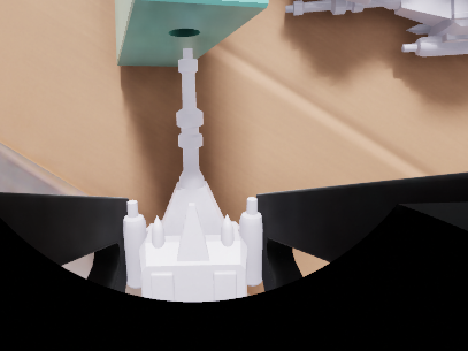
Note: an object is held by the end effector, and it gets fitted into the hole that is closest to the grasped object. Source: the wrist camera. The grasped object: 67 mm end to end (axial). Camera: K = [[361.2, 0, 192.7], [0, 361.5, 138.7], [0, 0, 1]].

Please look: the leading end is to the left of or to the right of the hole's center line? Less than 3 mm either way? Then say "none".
none

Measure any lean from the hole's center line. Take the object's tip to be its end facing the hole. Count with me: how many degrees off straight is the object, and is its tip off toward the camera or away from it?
11 degrees, toward the camera.

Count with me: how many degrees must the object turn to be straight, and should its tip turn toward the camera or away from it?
11 degrees, away from the camera.

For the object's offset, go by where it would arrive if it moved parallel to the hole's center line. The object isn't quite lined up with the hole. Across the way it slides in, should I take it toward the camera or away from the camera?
toward

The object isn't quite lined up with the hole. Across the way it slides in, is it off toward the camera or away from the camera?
away

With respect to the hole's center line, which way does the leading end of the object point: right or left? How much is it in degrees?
0°

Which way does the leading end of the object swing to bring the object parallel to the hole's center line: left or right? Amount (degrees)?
0°
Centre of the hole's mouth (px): (184, 32)
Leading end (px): (187, 48)
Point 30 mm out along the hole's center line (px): (188, 175)
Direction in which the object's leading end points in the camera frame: [-0.03, -0.98, -0.22]
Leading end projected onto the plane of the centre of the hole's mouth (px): (187, 39)
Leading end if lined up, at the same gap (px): (184, 42)
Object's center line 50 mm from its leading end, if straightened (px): (193, 267)
